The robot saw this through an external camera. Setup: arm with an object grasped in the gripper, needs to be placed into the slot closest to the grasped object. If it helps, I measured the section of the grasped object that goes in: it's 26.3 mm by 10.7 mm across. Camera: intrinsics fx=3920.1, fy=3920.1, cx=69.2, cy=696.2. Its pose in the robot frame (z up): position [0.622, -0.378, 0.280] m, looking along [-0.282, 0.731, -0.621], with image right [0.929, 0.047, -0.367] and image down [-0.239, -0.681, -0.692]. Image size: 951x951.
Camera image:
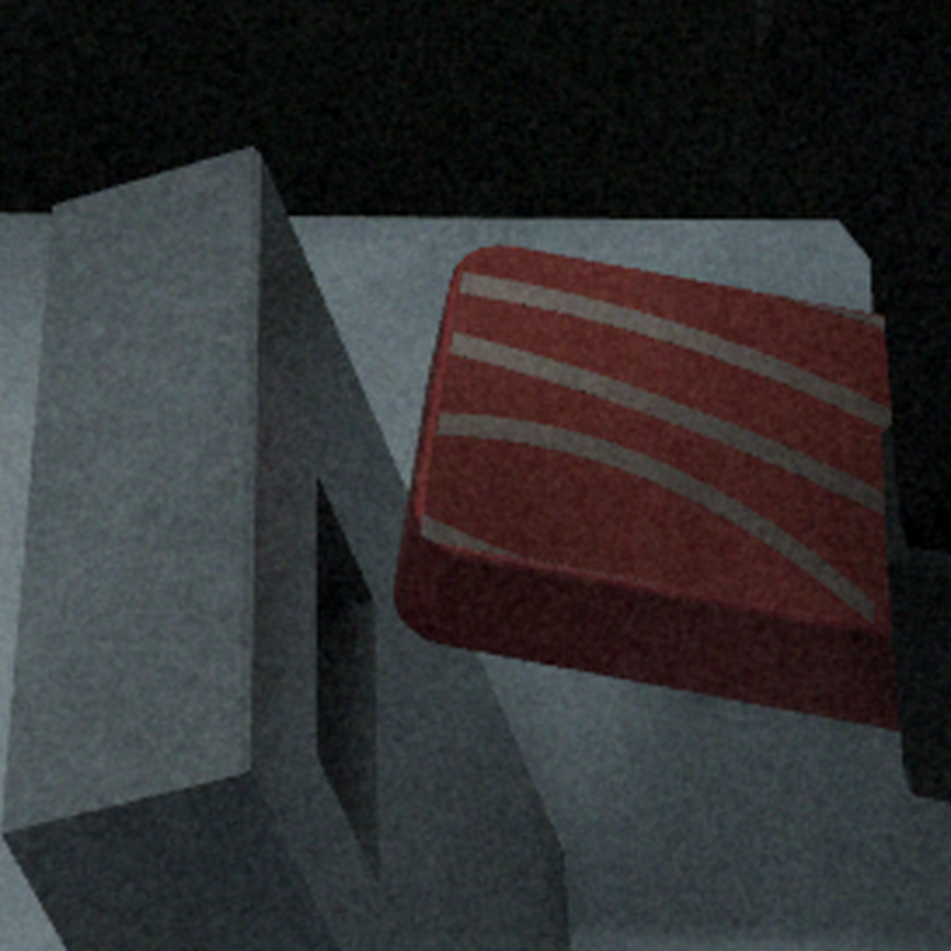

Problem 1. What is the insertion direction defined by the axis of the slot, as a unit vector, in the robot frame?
[-1.00, 0.00, 0.00]
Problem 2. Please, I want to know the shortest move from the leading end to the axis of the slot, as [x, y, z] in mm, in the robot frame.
[0.0, -8.0, -11.9]
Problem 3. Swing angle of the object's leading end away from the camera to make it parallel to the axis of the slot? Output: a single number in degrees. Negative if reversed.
+13
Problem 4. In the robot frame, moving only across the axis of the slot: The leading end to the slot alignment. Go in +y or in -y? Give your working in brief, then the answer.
Move down in the image ≈ 14.3 mm, along [0.00, -0.64, -0.77]
Move away from the camera ≈ 1.4 mm, along [0.00, 0.77, -0.64]
y: 14.3 × -0.64 + 1.4 × 0.77 = -8.1 mm
Answer: -y
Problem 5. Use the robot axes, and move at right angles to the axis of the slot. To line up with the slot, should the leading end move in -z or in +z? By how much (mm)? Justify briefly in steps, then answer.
Move down in the image ≈ 14.3 mm, along [0.00, -0.64, -0.77]
Move away from the camera ≈ 1.4 mm, along [0.00, 0.77, -0.64]
z: 14.3 × -0.77 + 1.4 × -0.64 = -11.9 mm
Answer: 11.9 mm -z
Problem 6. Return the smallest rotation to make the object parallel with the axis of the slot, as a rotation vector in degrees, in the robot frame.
[0, -28, 7]
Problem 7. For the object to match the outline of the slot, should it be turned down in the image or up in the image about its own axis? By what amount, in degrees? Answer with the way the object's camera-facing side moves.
12° up
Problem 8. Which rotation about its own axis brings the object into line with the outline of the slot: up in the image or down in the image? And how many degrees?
12° up
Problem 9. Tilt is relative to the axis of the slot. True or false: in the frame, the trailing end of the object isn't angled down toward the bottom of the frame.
False
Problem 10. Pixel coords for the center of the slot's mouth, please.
(346, 674)
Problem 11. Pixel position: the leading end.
(421, 433)
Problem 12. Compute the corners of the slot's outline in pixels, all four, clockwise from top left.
(316, 472), (374, 600), (378, 885), (316, 755)
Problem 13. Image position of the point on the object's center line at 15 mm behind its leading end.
(644, 475)
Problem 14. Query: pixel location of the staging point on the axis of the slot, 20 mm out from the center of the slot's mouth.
(634, 600)
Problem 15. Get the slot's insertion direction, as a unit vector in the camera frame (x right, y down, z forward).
[-0.93, 0.24, 0.28]
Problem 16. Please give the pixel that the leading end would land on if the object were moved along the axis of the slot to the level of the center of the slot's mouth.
(288, 469)
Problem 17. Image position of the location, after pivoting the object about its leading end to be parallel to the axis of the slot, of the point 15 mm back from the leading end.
(641, 374)
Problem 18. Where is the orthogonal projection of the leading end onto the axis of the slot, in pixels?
(479, 640)
